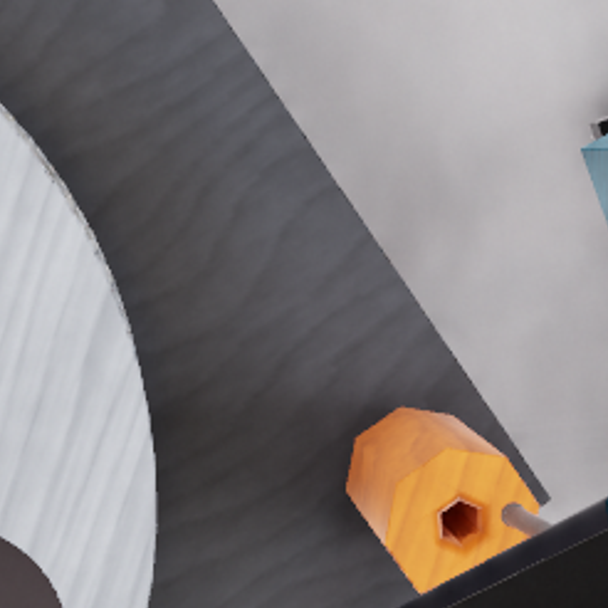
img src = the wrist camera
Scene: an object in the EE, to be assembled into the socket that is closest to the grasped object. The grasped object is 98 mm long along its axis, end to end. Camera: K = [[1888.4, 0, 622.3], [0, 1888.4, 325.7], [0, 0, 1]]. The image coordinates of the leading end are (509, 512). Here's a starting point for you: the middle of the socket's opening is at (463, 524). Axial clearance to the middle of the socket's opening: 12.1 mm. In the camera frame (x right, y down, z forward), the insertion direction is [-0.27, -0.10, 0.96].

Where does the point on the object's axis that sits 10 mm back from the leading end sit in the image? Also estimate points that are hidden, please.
(531, 525)

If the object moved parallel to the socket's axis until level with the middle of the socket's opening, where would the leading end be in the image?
(492, 497)

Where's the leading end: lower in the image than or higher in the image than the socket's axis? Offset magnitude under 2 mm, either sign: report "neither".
Higher

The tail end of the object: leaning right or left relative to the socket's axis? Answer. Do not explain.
Right

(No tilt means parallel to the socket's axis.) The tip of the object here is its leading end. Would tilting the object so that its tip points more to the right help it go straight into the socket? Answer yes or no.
yes

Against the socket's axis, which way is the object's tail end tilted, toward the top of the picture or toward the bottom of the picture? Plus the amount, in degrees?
0.7° up

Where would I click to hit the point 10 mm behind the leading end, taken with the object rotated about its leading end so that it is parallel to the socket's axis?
(524, 526)

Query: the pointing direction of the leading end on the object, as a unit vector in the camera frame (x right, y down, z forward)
[-0.36, -0.08, 0.93]
